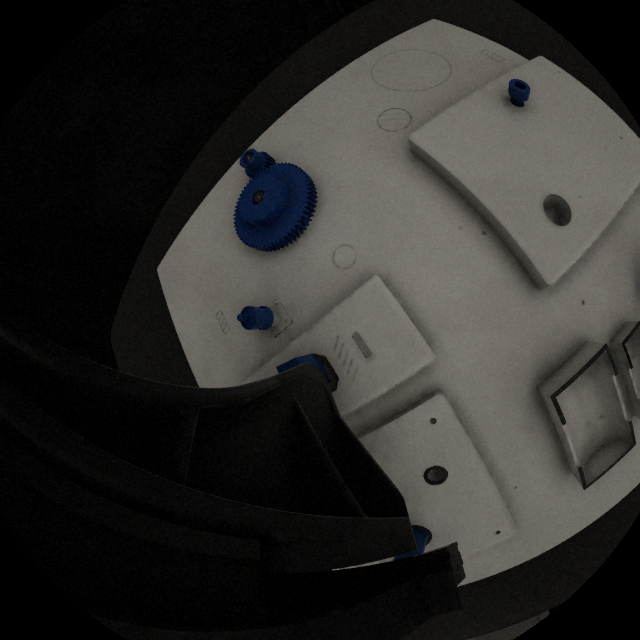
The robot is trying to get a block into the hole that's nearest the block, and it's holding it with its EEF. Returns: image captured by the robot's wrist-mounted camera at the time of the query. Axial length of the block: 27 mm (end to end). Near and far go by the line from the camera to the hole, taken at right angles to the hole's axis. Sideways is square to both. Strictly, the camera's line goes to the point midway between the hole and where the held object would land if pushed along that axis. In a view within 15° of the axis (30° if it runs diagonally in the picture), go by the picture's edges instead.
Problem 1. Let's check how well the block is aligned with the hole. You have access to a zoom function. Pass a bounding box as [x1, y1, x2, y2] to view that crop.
[260, 320, 360, 420]
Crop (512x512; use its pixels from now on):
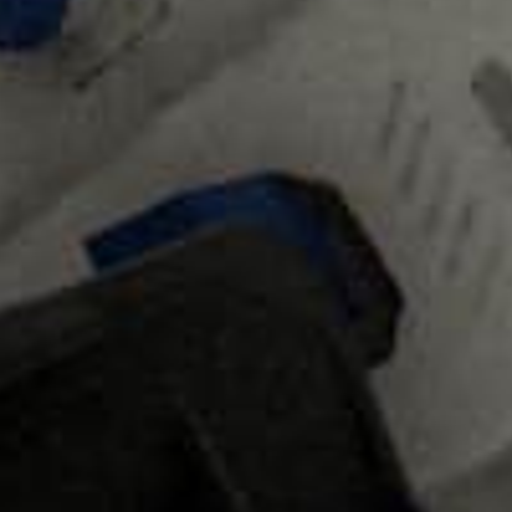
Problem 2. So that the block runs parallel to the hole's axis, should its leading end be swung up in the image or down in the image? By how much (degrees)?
1° down
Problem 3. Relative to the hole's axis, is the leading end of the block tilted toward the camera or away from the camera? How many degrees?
1° away
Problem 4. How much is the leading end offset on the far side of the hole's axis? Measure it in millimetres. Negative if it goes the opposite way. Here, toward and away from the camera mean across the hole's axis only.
0.1
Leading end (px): [306, 274]
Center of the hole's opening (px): [315, 276]
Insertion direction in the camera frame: [0.44, 0.01, 0.90]
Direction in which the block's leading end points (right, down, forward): [0.42, 0.01, 0.91]
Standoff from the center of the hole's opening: 1.4 mm
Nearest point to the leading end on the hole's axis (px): [309, 279]
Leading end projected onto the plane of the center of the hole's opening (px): [312, 271]
